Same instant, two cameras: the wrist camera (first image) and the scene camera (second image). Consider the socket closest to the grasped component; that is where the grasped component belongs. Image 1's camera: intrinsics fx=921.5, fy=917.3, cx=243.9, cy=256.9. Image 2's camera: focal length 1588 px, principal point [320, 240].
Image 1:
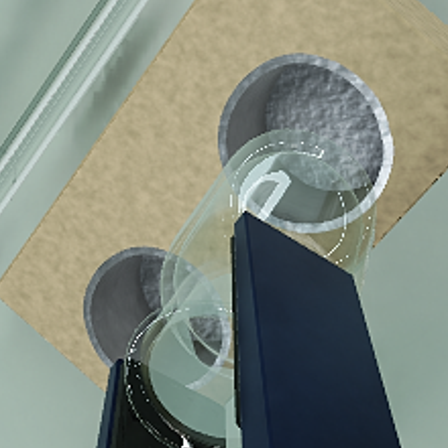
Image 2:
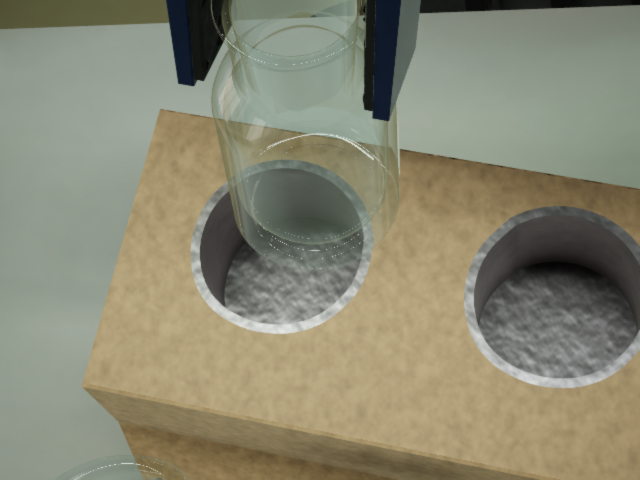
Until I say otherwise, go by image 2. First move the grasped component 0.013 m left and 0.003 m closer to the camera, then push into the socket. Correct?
Not yet. Swing the grasped component's tail end 6° left and 6° closer to the camera, pivoting on its leading end. Then make that move, and guide it straight in.
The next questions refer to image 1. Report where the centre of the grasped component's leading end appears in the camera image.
[295, 205]
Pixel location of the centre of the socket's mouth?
[302, 145]
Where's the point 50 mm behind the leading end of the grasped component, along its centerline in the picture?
[257, 290]
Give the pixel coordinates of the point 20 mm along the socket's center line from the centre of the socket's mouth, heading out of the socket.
[282, 161]
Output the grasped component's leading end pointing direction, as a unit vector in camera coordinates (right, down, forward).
[0.22, -0.43, 0.88]
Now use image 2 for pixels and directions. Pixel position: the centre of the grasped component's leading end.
[315, 200]
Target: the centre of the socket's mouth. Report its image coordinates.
[280, 245]
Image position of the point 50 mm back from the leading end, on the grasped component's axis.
[303, 97]
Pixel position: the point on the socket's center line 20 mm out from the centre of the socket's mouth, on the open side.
[269, 220]
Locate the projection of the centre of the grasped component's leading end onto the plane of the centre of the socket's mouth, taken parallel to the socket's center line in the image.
[321, 218]
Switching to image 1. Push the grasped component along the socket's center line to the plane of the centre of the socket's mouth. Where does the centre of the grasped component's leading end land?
[308, 192]
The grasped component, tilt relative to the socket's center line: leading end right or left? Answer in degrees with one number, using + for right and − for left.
-6
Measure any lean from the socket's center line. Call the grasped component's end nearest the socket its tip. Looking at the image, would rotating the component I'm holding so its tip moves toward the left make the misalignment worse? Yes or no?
Yes
